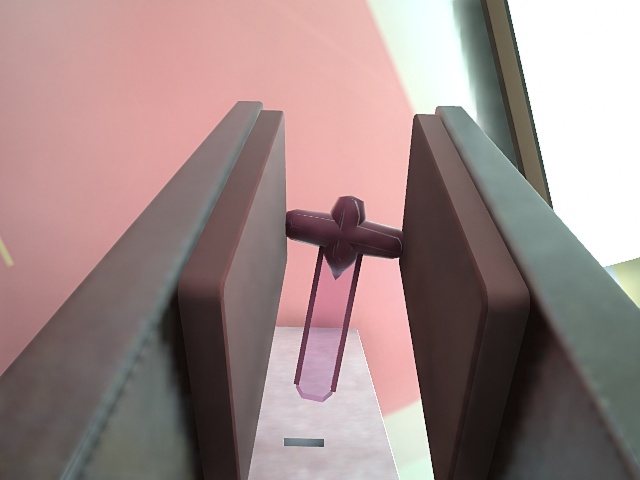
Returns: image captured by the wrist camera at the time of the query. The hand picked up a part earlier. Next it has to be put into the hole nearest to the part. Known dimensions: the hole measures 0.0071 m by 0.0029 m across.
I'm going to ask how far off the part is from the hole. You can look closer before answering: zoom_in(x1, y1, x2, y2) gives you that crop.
zoom_in(170, 140, 510, 480)
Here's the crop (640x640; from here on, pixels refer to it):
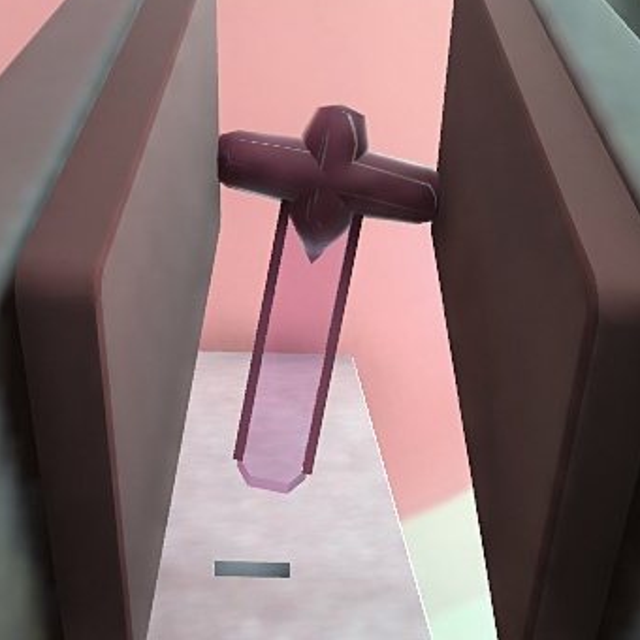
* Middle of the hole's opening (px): (251, 569)
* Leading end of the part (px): (268, 484)
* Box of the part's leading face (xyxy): [233, 473, 302, 497]
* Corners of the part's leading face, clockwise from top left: (235, 473), (302, 486), (301, 497), (233, 483)
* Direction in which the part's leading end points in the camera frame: [-0.18, 0.97, 0.14]
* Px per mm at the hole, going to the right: 10.9
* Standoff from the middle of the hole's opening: 12.3 mm
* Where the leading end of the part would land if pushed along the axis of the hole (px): (264, 628)
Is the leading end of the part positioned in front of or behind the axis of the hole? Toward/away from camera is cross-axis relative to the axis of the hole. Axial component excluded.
In front
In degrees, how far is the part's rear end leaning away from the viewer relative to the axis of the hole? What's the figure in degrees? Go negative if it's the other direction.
-1.9
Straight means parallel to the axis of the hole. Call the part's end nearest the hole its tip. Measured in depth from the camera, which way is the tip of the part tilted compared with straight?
Away from the camera
